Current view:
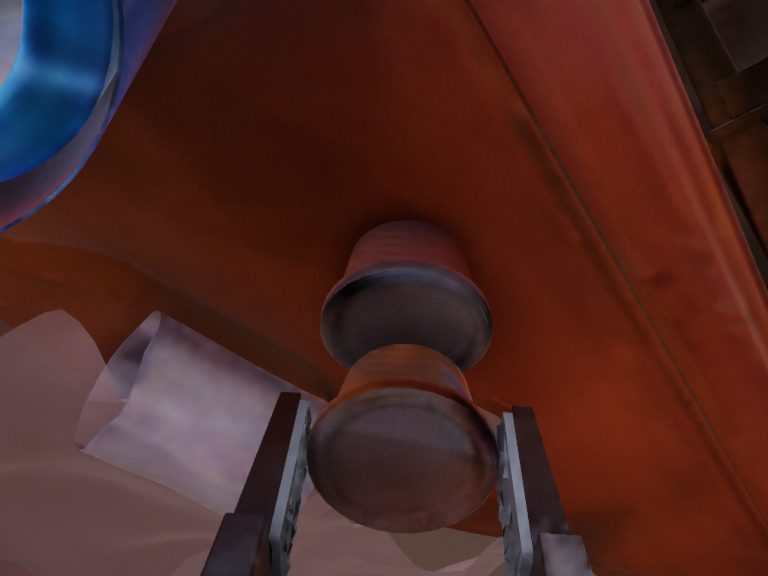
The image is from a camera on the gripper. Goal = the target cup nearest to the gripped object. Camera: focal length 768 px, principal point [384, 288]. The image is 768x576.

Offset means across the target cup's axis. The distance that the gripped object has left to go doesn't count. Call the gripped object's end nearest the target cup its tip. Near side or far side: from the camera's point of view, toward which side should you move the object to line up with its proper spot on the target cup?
Near side

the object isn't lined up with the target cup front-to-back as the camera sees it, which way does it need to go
forward, toward the camera

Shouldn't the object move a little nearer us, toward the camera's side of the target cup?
Yes

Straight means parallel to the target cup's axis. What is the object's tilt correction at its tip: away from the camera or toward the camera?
The tip needs 14° toward the camera.

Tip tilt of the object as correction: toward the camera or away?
As correction, the tip should be tilted 14° toward the camera.

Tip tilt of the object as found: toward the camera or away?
As found, the tip is tilted 14° away from the camera.
